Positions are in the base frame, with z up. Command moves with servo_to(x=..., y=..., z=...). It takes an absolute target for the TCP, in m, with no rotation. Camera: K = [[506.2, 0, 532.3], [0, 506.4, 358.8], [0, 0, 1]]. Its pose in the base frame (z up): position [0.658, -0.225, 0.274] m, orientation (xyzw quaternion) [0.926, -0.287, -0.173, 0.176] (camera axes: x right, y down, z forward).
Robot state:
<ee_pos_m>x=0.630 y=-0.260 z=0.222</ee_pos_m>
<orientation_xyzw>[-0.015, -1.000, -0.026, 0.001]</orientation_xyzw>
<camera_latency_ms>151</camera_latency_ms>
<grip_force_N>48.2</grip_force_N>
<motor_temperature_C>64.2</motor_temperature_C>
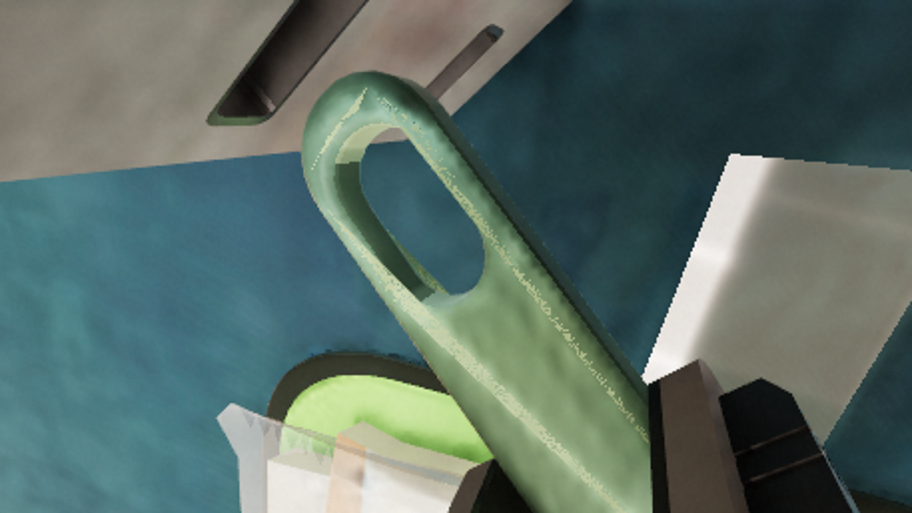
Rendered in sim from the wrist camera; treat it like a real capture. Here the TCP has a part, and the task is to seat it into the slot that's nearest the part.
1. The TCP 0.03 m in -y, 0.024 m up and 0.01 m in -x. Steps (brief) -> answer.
Now at x=0.630 y=-0.260 z=0.222
Move by x=-0.010 y=-0.030 z=0.024
x: 0.630 - 0.010 = 0.620
y: -0.260 - 0.030 = -0.290
z: 0.222 + 0.024 = 0.246
Final answer: servo_to(x=0.620, y=-0.290, z=0.246)
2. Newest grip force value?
48.2 N
